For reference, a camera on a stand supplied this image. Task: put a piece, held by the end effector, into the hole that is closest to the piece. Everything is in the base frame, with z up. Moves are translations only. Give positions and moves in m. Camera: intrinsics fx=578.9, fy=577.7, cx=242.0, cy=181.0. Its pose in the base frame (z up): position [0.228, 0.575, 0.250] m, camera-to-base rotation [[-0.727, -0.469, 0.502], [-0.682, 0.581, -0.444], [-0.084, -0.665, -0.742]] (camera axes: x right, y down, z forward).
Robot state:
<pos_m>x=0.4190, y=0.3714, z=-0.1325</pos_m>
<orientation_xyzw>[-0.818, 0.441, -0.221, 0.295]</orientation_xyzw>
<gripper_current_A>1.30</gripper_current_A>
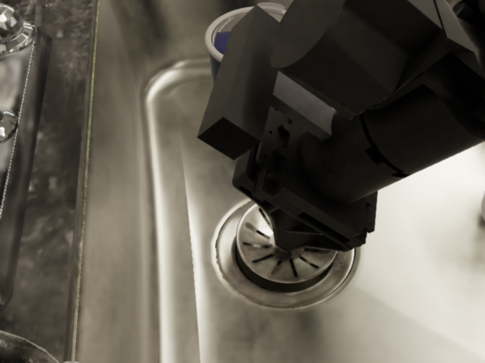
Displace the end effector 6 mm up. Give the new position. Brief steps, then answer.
Now at x=0.4190, y=0.3714, z=-0.1325
Move by x=0.0000, y=0.0000, z=0.0060
x: 0.4190 + 0.0000 = 0.4190
y: 0.3714 + 0.0000 = 0.3714
z: -0.1325 + 0.0060 = -0.1265
=> x=0.4190, y=0.3714, z=-0.1265
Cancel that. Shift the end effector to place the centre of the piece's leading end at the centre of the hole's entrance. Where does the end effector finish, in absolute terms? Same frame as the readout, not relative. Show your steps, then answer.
Now at x=0.4190, y=0.3714, z=-0.1325
Move by x=0.0043, y=-0.0021, z=-0.0054
x: 0.4190 + 0.0043 = 0.4233
y: 0.3714 - 0.0021 = 0.3693
z: -0.1325 - 0.0054 = -0.1379
=> x=0.4233, y=0.3693, z=-0.1379
